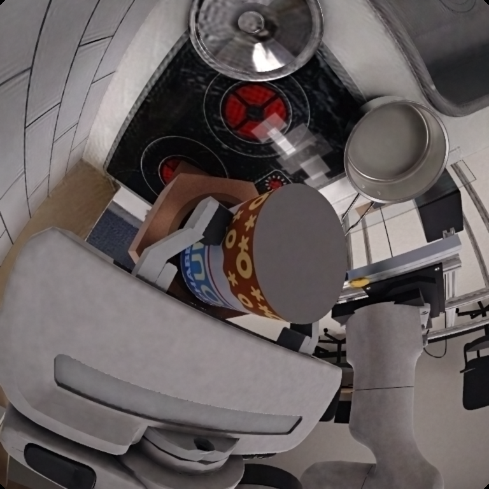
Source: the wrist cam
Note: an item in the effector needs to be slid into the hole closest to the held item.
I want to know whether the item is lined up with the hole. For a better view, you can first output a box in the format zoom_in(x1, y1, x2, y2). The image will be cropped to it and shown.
zoom_in(100, 150, 330, 380)
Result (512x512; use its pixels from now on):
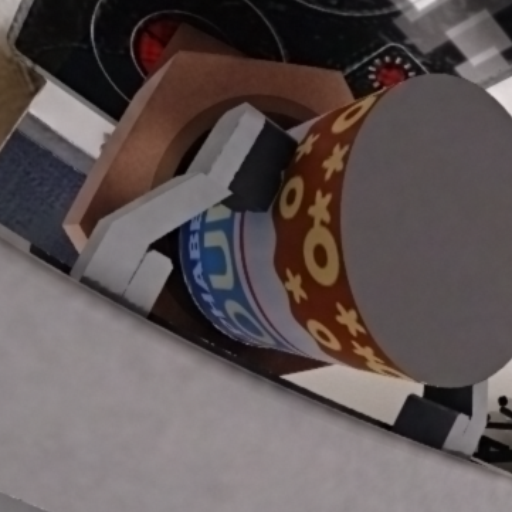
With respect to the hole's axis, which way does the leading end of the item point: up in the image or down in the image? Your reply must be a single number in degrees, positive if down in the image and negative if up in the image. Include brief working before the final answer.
Leading end at x=275, y=245
50 mm back along its center line: x=375, y=236
If it were straight, that would be at x=374, y=250
The difference has a component of 13.8 px up in the image
At about 4.12 px/mm, that's 13.8 / 4.12 = 3.3 mm
Its back end leans asin(3.3 / 50) = 4° that way, so its leading end points down in the image
Answer: 4
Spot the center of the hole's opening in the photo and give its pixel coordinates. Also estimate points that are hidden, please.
x=270, y=218
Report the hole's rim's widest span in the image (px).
215 px
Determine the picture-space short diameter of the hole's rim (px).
191 px
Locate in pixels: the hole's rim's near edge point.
x=165, y=215
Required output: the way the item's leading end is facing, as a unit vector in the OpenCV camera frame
[-0.56, 0.10, 0.83]
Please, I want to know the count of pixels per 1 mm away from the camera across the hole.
2.7
